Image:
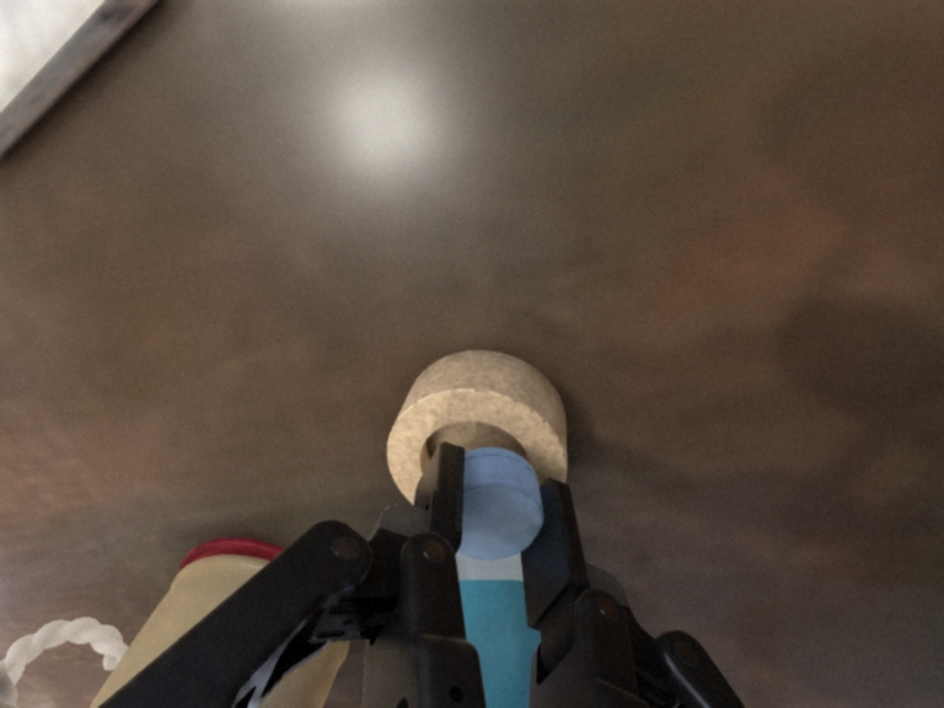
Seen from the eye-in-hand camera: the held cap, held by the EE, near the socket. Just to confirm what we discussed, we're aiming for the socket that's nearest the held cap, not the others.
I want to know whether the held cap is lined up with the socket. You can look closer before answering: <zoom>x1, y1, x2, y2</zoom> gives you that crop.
<zoom>360, 380, 590, 610</zoom>
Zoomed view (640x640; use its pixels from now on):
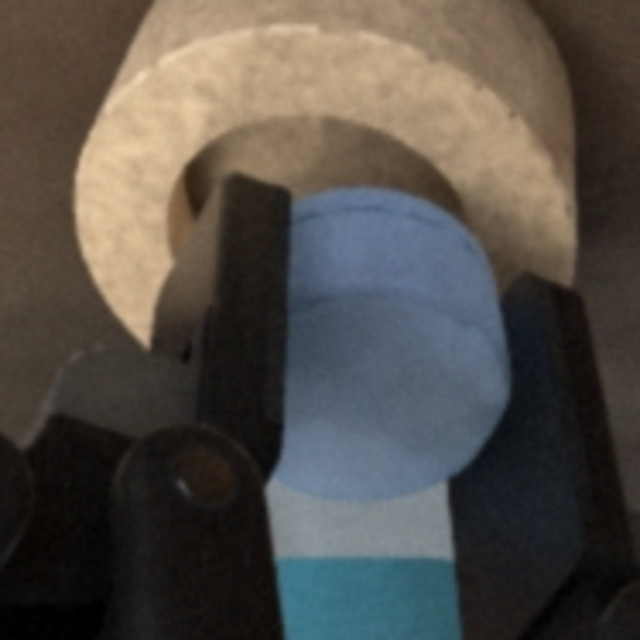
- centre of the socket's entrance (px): (318, 243)
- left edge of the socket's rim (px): (166, 211)
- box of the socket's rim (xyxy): [165, 115, 475, 360]
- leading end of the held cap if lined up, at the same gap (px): (309, 285)
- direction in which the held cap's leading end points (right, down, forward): [-0.02, -0.43, 0.90]
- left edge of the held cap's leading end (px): (218, 284)
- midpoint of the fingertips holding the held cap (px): (366, 288)
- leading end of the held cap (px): (356, 298)
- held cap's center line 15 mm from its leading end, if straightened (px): (338, 399)
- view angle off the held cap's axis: 40°
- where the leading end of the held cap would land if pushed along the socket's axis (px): (363, 256)
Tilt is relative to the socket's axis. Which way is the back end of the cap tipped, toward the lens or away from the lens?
Toward the lens
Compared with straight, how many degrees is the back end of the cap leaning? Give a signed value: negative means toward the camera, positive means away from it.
-4°
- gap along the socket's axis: 7 mm
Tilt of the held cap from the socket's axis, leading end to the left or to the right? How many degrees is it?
left, 9°
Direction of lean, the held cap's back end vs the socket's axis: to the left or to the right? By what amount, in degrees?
right, 9°
